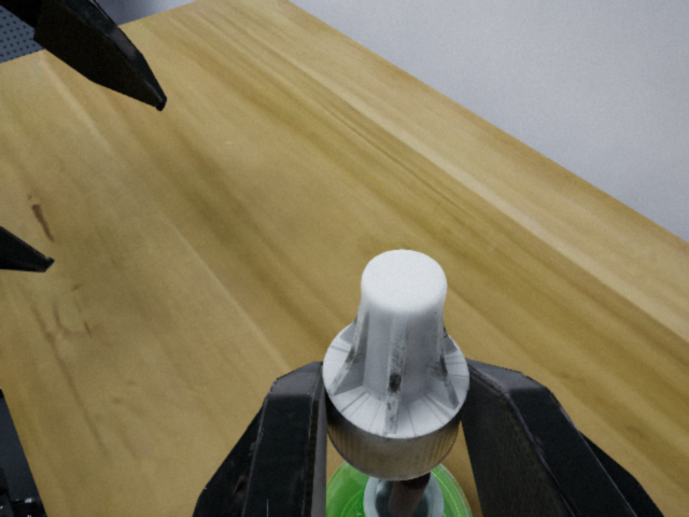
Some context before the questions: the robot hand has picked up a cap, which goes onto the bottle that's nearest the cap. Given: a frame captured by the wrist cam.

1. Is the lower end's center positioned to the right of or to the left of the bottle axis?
left
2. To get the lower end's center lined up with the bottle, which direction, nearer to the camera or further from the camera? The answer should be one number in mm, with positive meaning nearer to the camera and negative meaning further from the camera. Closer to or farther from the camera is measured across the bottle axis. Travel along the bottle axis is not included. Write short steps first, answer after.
Lower end at [390, 413], bottle at [414, 471]
Gap along the axis ≈ 6.8 mm
Pushed straight on, it lands at [388, 425]
Its miss has a component of 35.7 px further from the camera
Scale that way ≈ 4.56 px/mm
Offset = 35.7 / 4.56 = 7.8 mm
Answer: +7.8
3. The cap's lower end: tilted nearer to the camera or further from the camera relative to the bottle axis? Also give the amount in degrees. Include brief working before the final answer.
If it were straight, the cap would be seen about 22° from end-on
It's seen about 29° from end-on
Its top leans 29 - 22 = 7° further from the camera, so its lower end points nearer to the camera
Answer: 7° nearer
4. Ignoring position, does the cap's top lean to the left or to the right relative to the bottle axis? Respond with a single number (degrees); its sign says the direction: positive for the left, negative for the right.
+3
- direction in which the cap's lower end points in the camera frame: [0.02, 0.72, 0.70]
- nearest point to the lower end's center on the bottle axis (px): [417, 461]
